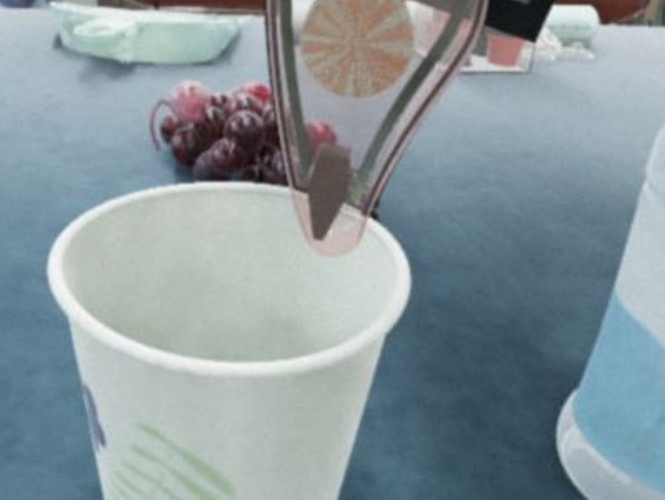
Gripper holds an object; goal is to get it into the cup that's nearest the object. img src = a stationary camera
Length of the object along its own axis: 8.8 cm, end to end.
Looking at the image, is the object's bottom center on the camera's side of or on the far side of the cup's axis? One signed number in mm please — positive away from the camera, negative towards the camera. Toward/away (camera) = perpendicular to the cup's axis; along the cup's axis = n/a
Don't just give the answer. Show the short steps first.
Bottom at (327,245), cup at (238,254)
Gap along the axis ≈ 6.3 mm
Pushed straight in, it lands at (324,271)
Its miss has a component of 9.1 px towards the camera
Scale that way ≈ 2.39 px/mm
Offset = 9.1 / 2.39 = 3.8 mm
=> -3.8
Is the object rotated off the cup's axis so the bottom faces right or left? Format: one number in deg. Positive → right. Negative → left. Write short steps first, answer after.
Bottom at (327,245)
30 mm back along its center line: (361,106)
If it were straight, that would be at (345,102)
The difference has a component of 15.9 px right
At about 5.45 px/mm, that's 15.9 / 5.45 = 2.9 mm
Its upper end leans asin(2.9 / 30) = 6° that way, so its bottom points left
=> -6
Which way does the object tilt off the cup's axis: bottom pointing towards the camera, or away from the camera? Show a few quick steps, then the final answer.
If it were straight, the object would be seen about 62° from end-on
It's seen about 61° from end-on
Its upper end leans 62 - 61 = 1° towards the camera, so its bottom points away from the camera
=> Away
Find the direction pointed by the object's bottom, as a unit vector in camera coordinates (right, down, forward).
[-0.17, 0.86, 0.48]
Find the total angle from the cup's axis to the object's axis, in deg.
6
